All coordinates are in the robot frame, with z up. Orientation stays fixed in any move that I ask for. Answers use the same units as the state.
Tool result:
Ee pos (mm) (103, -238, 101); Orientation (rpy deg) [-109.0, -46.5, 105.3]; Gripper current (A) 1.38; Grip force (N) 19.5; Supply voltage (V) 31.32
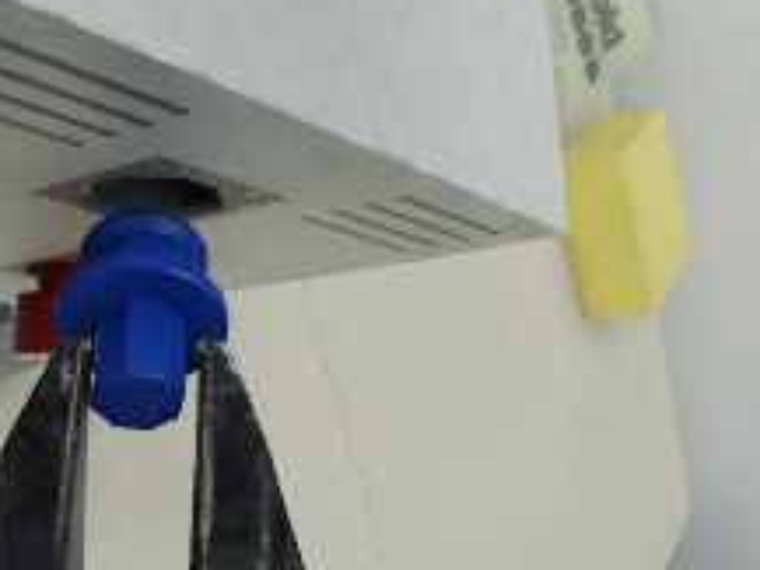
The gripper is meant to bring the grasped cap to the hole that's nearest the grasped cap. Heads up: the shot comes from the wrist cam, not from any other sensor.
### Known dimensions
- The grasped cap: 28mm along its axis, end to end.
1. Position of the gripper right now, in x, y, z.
(103, -238, 101)
